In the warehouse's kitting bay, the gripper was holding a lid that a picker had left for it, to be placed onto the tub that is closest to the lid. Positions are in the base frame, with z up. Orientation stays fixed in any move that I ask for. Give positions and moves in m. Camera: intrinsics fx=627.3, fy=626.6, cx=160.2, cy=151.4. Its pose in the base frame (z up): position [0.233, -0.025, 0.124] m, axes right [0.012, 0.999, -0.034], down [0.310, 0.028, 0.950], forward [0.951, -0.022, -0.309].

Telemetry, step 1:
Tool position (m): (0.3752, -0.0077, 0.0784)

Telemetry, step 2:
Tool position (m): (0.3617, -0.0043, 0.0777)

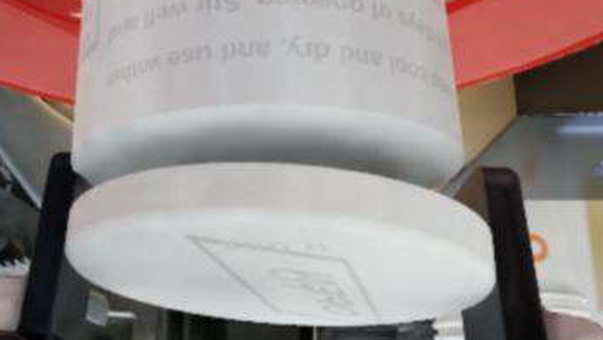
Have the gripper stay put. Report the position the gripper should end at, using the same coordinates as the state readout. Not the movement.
(0.3617, -0.0043, 0.0777)
